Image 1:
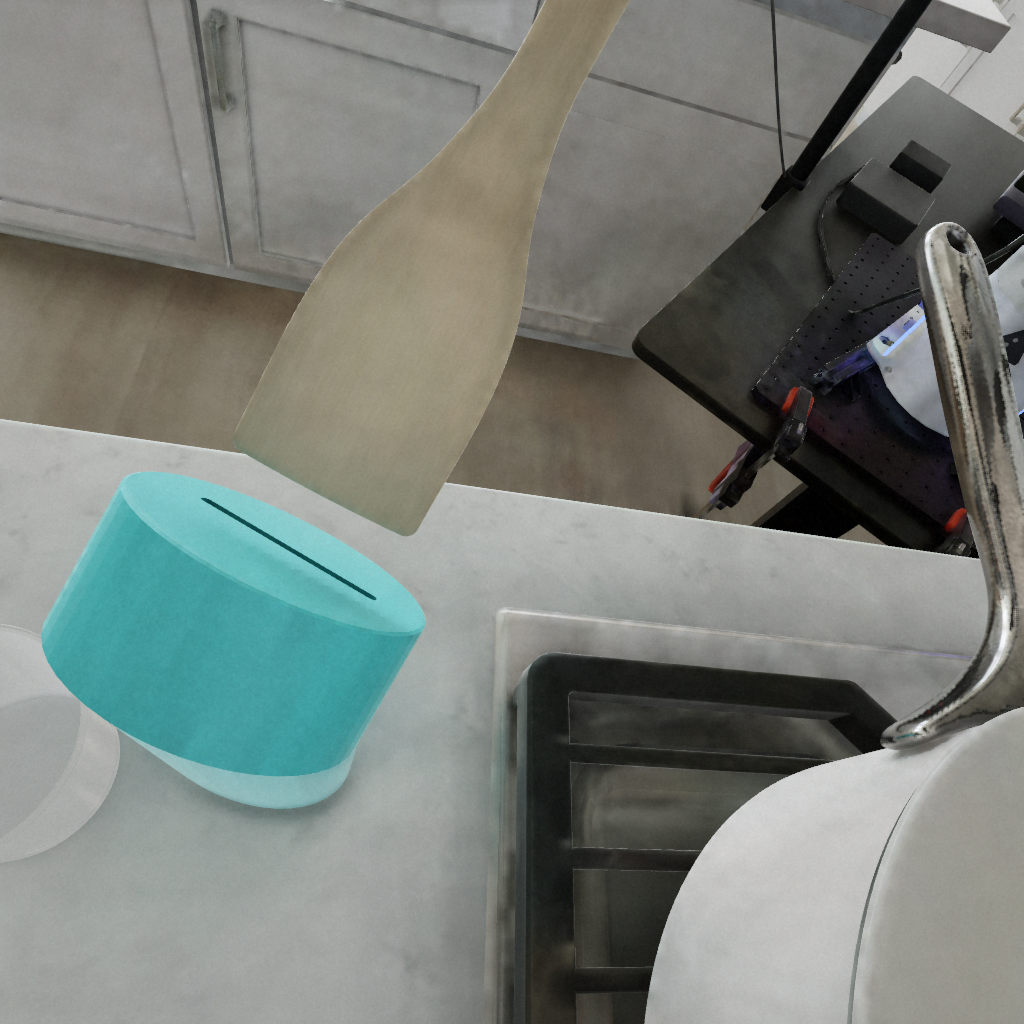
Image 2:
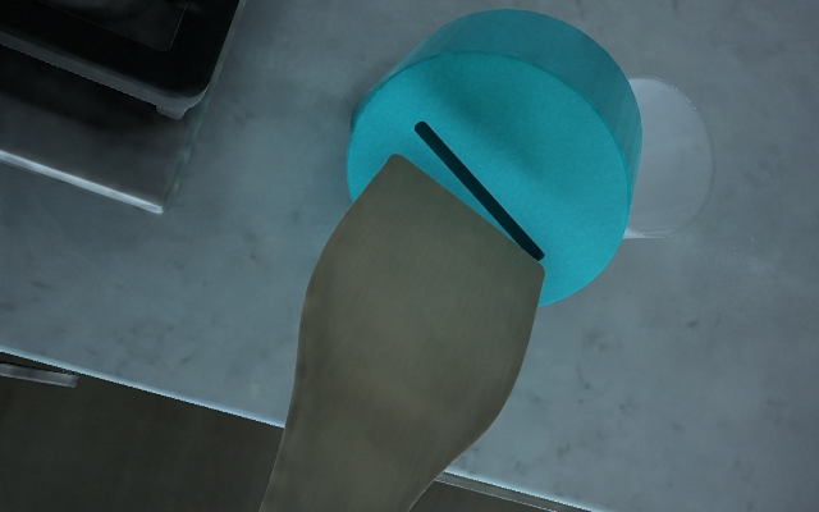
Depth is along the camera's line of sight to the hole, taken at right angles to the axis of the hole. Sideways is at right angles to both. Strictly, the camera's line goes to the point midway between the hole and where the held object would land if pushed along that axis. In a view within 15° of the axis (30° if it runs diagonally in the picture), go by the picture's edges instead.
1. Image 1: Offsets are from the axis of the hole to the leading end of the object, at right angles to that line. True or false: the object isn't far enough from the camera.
True
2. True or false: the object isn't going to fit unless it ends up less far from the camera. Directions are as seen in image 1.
False
